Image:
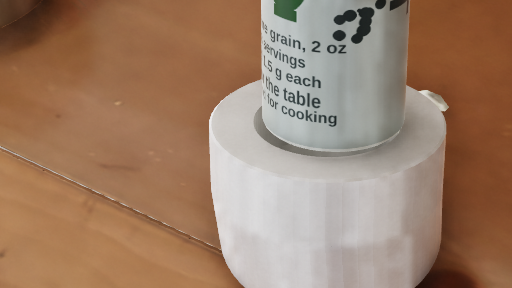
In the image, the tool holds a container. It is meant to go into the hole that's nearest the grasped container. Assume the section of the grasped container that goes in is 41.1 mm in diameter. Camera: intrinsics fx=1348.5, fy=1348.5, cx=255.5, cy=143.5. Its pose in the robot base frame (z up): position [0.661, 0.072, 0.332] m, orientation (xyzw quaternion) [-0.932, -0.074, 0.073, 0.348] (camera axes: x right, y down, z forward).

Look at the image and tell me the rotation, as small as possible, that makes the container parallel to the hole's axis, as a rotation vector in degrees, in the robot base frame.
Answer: [0, 0, 0]
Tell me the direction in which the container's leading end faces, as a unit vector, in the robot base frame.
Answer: [-0.01, -0.35, -0.94]
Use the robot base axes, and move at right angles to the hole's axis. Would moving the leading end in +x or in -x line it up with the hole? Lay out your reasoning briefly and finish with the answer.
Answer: Move right ≈ -1.8 mm, along [0.99, 0.14, -0.05]
Move away from the camera ≈ 1.0 mm, along [-0.15, 0.93, -0.34]
x: -1.8 × 0.99 + 1.0 × -0.15 = -1.9 mm
So: -x
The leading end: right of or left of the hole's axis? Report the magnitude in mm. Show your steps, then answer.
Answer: Leading end at (333, 119), hole at (327, 120)
Gap along the axis ≈ 0.9 mm
Pushed straight in, it lands at (333, 122)
Its miss has a component of 6.1 px right
Scale that way ≈ 3.46 px/mm
Offset = 6.1 / 3.46 = 1.8 mm
So: Right, 1.8 mm
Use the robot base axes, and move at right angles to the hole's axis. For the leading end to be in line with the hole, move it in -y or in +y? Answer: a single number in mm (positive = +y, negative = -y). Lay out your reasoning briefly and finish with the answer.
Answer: Move right ≈ -1.8 mm, along [0.99, 0.14, -0.05]
Move away from the camera ≈ 1.0 mm, along [-0.15, 0.93, -0.34]
y: -1.8 × 0.14 + 1.0 × 0.93 = 0.7 mm
So: 0.7
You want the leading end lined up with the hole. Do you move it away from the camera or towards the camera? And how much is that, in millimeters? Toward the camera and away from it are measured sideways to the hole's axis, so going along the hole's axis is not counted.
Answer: Away, 1.0 mm
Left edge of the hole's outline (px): (253, 119)
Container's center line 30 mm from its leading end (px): (335, 24)
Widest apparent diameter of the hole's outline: 148 px
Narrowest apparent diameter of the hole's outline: 69 px
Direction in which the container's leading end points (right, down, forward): [0.01, 0.88, 0.48]
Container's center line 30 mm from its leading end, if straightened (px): (334, 24)
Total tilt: 0 degrees
